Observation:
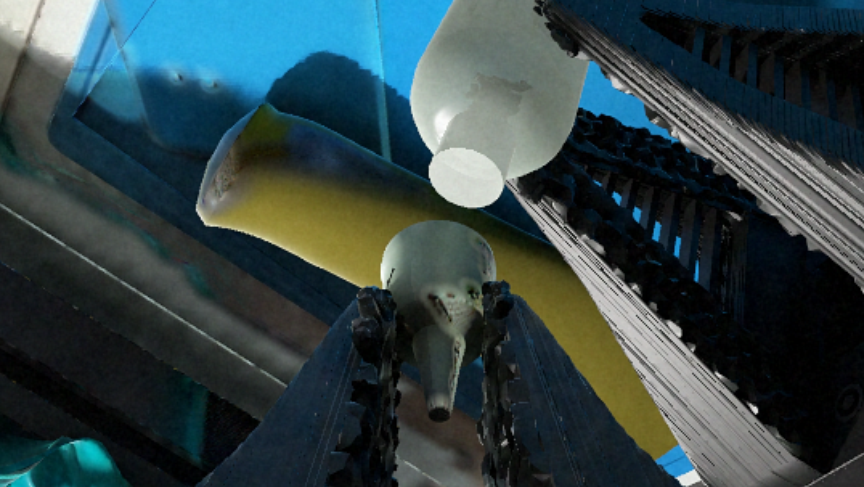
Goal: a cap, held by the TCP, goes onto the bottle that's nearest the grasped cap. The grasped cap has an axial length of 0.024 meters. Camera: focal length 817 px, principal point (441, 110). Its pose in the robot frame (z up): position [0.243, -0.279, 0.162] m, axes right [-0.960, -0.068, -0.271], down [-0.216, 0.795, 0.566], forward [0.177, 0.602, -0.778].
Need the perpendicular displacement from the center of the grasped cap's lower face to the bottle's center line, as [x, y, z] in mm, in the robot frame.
[0.3, -3.2, 0.0]

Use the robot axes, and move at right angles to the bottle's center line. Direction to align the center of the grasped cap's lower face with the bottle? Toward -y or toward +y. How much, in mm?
-y, 3.2 mm

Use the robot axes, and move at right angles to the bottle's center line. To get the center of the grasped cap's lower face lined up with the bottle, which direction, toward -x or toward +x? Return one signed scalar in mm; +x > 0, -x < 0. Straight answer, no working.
0.3

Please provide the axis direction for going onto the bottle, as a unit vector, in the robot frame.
[0.00, 0.00, -1.00]

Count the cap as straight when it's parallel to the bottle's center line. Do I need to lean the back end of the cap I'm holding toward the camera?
No.

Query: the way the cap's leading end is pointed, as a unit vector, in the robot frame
[0.26, 0.15, -0.95]

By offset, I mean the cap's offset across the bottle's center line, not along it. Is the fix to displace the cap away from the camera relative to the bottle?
No

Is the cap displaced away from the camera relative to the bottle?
Yes
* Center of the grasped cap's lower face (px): (438, 266)
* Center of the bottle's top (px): (465, 178)
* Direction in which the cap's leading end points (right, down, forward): [0.00, -0.48, 0.88]
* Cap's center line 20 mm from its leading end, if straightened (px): (389, 395)
